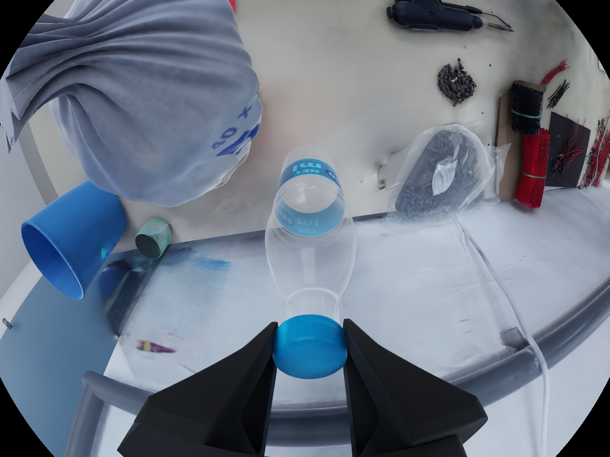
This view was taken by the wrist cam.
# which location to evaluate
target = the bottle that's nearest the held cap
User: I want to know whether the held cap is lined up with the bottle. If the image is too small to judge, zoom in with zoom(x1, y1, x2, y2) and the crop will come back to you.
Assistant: zoom(280, 290, 390, 400)
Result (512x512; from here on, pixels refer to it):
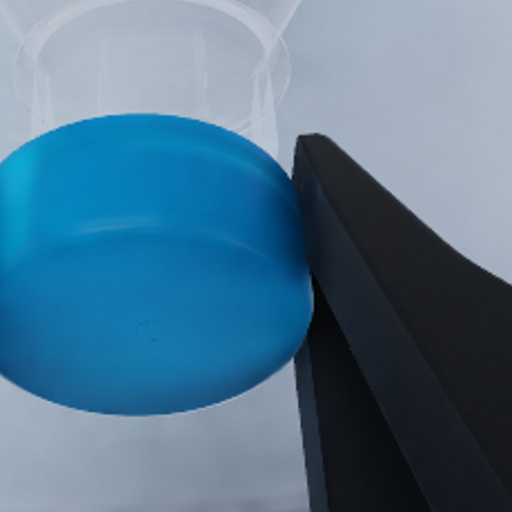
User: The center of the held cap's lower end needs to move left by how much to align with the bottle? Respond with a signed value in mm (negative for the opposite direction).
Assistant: -1.8
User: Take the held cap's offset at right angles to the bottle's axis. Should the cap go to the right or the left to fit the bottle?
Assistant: It should go to the right.
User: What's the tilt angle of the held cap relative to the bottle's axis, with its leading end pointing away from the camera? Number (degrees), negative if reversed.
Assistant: 14
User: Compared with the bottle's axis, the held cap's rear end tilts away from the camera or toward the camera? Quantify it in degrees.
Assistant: 14° toward
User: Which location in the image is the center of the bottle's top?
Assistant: (154, 176)
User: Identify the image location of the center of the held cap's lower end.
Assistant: (137, 226)
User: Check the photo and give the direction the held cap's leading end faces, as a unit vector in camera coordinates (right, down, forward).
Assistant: [0.00, -0.36, 0.93]
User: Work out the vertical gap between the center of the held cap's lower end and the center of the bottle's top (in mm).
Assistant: 6.4
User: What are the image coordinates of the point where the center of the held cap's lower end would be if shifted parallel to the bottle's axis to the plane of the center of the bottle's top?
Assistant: (137, 173)
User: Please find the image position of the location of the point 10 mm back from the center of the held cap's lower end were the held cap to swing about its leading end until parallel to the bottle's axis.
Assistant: (139, 313)
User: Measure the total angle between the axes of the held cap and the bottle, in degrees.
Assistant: 14
